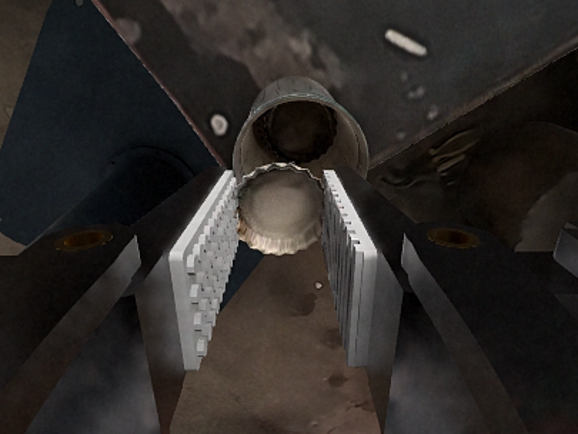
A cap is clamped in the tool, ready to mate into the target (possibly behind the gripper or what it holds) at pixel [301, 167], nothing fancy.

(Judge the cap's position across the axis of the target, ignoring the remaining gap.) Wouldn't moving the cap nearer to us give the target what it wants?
Yes
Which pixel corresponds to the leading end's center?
(280, 202)
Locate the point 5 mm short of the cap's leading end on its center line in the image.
(280, 211)
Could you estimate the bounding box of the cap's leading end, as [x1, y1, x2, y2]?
[236, 161, 323, 238]
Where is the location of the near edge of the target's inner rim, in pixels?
(297, 97)
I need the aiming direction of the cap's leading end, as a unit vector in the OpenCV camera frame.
[-0.03, -0.57, 0.82]
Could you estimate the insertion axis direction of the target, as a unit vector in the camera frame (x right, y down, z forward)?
[-0.04, -0.49, 0.87]
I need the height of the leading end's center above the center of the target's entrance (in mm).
1.3
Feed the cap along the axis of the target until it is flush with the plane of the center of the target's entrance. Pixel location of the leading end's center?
(280, 200)
